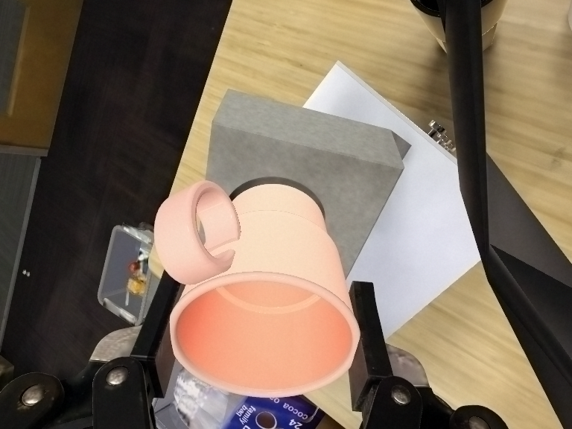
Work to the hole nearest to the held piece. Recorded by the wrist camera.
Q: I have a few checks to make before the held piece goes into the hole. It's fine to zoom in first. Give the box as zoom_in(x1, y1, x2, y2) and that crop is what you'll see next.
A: zoom_in(100, 129, 400, 429)
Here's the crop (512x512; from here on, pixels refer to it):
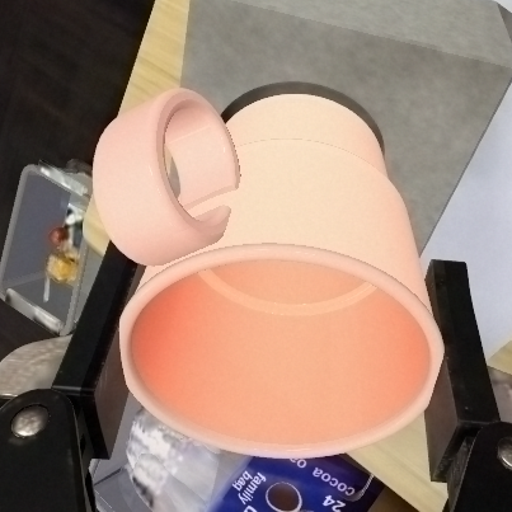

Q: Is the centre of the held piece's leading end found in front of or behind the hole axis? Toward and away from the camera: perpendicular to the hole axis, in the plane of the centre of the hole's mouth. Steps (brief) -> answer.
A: Leading end at (298, 164), hole at (297, 154)
Gap along the axis ≈ 10.3 mm
Pushed straight in, it lands at (300, 141)
Its miss has a component of 13.4 px toward the viewer
Scale that way ≈ 2.64 px/mm
Offset = 13.4 / 2.64 = 5.1 mm
Final answer: In front

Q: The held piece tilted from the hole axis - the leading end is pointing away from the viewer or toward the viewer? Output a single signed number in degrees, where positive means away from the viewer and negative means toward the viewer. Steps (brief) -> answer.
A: Leading end at (298, 164)
50 mm back along its center line: (285, 304)
If it were straight, that would be at (280, 316)
The difference has a component of 11.6 px toward the viewer
At about 2.86 px/mm, that's 11.6 / 2.86 = 4.1 mm
Its back end leans asin(4.1 / 50) = 5° that way, so its leading end points away from the viewer
Final answer: 5

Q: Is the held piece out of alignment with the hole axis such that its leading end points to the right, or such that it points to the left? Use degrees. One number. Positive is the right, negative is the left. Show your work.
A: Leading end at (298, 164)
50 mm back along its center line: (285, 304)
If it were straight, that would be at (280, 316)
The difference has a component of 3.9 px to the right
At about 4.7 px/mm, that's 3.9 / 4.7 = 0.8 mm
Its back end leans asin(0.8 / 50) = 1° that way, so its leading end points to the left
Final answer: -1

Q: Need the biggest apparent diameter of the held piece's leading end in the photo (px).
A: 169

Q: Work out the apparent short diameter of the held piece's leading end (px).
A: 136

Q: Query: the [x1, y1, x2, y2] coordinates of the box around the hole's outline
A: [211, 81, 384, 216]

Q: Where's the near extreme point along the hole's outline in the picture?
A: (306, 82)

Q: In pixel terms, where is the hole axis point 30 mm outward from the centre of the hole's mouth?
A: (288, 229)

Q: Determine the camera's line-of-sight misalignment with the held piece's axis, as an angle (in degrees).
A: 36

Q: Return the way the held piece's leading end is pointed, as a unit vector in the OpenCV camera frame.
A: [0.03, -0.57, 0.82]
